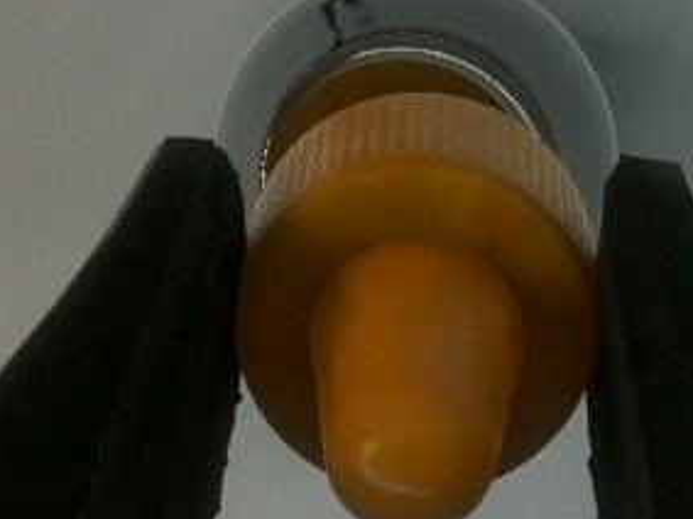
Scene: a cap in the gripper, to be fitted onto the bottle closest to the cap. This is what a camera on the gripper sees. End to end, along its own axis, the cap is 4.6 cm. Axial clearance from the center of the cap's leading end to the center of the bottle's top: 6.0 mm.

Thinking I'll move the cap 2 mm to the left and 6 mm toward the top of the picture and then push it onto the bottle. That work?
Not yet. Swing the cap's rear end 14 deg toward the top of the picture, pivoting on its leading end. Then make that move, and guide it straight on.
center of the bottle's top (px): (401, 192)
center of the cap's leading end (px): (421, 257)
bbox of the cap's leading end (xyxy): [250, 90, 591, 412]
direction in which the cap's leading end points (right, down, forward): [-0.05, -0.34, 0.94]
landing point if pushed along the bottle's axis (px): (423, 252)
